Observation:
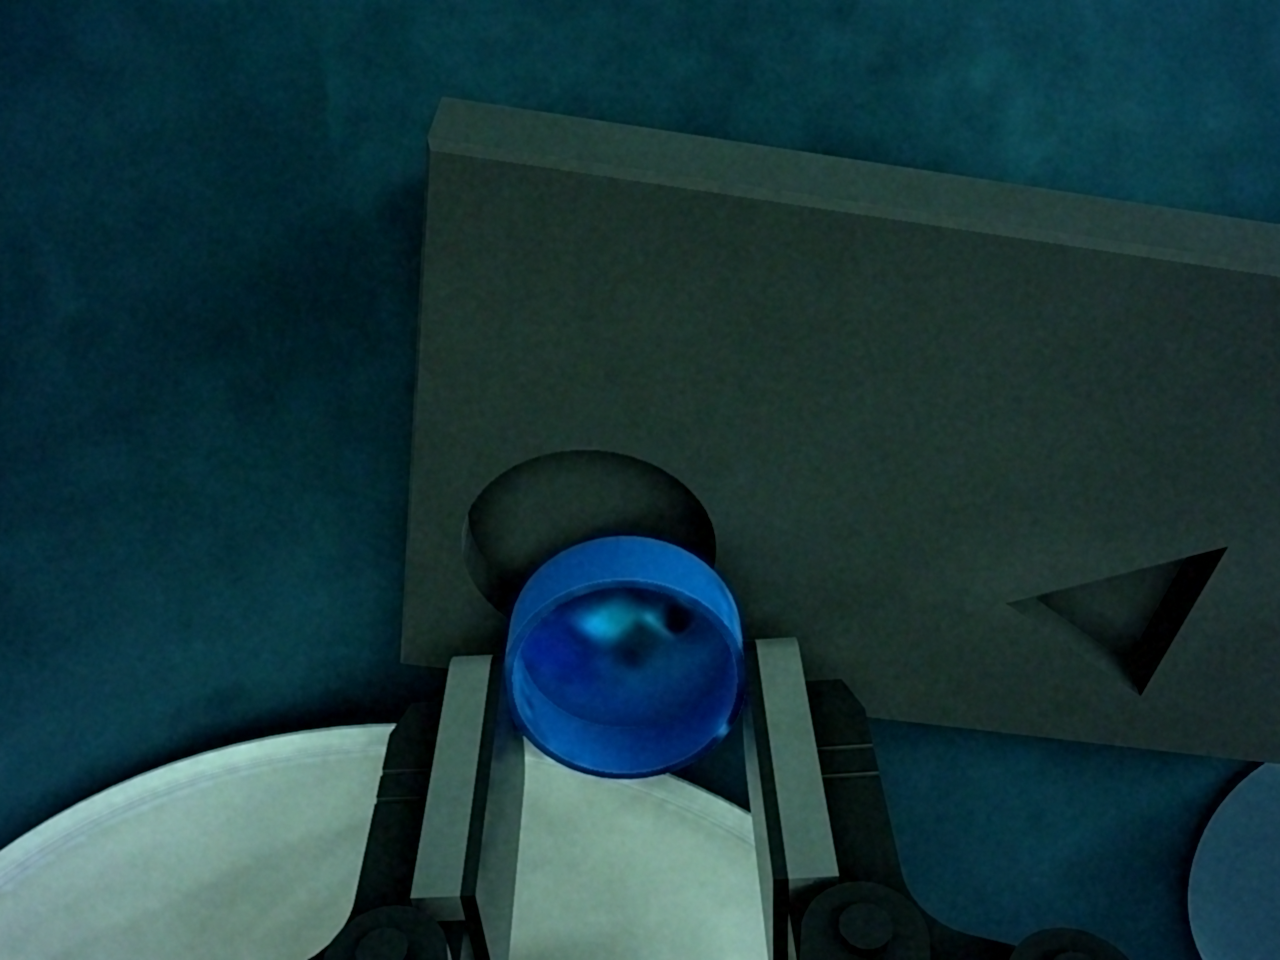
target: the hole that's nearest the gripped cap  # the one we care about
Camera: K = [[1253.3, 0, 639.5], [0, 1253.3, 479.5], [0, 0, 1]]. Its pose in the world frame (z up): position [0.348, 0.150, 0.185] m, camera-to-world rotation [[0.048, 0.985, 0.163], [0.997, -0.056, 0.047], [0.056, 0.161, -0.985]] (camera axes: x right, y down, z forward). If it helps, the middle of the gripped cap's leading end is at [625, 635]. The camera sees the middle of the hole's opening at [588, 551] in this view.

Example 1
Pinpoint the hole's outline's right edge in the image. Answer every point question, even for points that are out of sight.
[715, 557]
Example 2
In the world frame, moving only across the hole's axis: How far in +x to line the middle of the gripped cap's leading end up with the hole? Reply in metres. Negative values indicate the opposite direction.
-0.009
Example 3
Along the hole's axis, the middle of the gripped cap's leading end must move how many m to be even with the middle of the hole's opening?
0.005 m
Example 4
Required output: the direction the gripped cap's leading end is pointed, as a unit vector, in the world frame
[-0.29, 0.06, -0.95]
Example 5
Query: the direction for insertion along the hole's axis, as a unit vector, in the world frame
[-0.48, 0.08, -0.88]
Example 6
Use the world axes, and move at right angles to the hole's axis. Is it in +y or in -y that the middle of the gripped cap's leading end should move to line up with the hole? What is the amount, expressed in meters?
-y, 0.005 m
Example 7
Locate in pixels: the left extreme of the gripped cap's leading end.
[509, 631]
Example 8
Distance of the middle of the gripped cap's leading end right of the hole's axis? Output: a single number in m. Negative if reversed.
+0.005
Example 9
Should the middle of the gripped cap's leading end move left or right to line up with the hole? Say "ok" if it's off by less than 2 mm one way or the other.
left
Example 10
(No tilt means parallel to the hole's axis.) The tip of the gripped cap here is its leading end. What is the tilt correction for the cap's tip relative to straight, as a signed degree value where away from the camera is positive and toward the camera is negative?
-12°
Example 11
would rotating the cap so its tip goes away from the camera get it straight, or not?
no
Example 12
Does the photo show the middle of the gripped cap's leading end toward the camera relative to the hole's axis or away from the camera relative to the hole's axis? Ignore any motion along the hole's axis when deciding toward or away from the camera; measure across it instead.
away
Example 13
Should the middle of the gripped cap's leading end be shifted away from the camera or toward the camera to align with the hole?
toward
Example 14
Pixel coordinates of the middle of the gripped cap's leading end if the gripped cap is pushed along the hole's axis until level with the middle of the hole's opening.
[626, 607]
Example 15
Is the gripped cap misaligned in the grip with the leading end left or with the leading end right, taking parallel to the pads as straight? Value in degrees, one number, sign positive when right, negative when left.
0
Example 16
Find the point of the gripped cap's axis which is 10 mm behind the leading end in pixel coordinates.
[625, 680]
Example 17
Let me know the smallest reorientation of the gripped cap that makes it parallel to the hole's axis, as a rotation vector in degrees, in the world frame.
[2, 11, 0]
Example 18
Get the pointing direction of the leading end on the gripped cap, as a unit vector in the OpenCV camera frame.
[-0.01, -0.44, 0.90]
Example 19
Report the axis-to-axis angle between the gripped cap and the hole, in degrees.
12 degrees
